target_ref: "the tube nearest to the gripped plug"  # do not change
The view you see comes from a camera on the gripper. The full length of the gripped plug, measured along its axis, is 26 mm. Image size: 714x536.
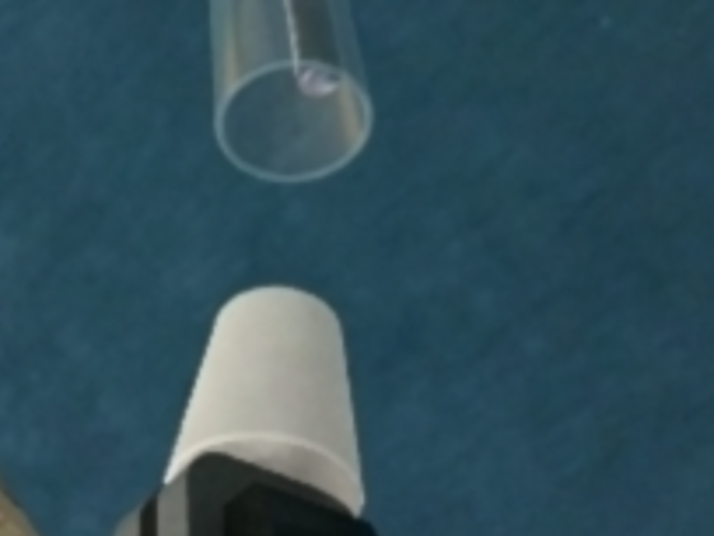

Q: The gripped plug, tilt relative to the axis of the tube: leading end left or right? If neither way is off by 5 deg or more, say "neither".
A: right
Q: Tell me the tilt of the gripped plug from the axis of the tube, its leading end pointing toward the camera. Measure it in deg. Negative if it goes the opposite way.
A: -6
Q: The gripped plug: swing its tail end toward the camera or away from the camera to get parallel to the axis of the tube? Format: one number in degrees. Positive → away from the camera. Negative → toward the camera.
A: 6
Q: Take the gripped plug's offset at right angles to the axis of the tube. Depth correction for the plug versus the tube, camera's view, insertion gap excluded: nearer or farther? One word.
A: nearer
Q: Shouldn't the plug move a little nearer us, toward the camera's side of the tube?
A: Yes
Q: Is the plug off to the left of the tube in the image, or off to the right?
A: It's off to the left.
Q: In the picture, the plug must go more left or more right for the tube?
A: More right
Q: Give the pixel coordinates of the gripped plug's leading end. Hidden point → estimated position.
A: (278, 329)
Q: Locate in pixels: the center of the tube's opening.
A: (294, 125)
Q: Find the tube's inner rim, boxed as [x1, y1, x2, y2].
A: [224, 69, 363, 177]
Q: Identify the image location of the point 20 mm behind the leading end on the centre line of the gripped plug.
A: (266, 458)
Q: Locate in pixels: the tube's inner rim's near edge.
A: (289, 68)
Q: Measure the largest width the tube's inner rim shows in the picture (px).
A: 140 px
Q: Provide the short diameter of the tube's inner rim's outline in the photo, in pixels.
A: 108 px
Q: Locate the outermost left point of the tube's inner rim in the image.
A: (224, 132)
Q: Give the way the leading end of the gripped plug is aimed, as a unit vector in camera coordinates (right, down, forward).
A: [0.15, -0.62, 0.77]
